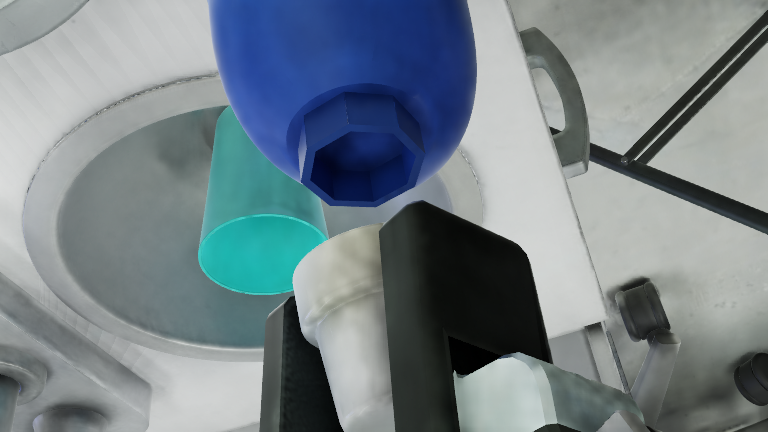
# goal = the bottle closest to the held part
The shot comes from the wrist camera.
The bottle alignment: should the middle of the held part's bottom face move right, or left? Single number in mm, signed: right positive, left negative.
0.0
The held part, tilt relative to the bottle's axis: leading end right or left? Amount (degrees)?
6° left
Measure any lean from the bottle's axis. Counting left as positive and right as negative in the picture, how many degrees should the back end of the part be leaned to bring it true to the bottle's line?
6°
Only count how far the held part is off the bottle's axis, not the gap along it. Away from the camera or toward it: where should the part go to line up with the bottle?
Toward it
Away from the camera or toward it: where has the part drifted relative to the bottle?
Away from it
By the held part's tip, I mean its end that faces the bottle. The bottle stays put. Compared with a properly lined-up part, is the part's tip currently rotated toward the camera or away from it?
The tip is rotated 10° toward the camera.
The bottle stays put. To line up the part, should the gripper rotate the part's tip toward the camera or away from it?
Rotate the tip 10° away from the camera.
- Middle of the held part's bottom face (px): [375, 264]
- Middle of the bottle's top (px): [362, 168]
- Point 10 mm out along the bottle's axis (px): [369, 218]
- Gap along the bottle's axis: 15.4 mm
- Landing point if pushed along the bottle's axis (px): [365, 186]
